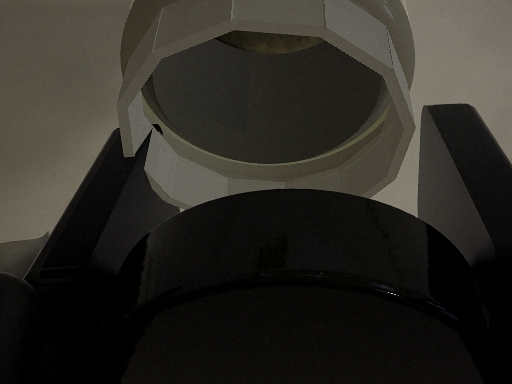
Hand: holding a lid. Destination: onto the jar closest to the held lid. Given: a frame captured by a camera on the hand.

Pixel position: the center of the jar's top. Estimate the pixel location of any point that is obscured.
x=263, y=144

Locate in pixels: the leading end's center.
x=293, y=317

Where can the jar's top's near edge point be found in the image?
x=262, y=18

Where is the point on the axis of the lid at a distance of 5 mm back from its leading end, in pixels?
x=293, y=352

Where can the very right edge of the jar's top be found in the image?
x=411, y=146

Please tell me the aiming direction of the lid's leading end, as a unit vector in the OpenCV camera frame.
[0.05, -0.68, 0.73]

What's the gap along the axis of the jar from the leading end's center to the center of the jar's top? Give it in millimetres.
19.2 mm

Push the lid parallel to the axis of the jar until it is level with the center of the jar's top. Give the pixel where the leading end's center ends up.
x=292, y=197

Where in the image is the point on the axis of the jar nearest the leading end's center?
x=259, y=269

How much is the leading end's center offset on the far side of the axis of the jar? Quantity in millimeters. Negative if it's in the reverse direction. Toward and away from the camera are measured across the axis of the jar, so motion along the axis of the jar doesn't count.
+11.2

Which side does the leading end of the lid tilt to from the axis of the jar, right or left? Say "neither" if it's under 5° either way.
neither

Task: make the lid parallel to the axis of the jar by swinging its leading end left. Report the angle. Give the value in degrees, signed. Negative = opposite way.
+1

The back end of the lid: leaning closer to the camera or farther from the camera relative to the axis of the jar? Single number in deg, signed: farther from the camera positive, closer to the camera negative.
-8

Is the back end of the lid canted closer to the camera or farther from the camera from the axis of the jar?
Closer

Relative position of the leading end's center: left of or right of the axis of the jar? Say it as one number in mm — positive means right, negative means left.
+4.0

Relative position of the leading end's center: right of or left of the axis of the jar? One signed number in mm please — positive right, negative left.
+4.0
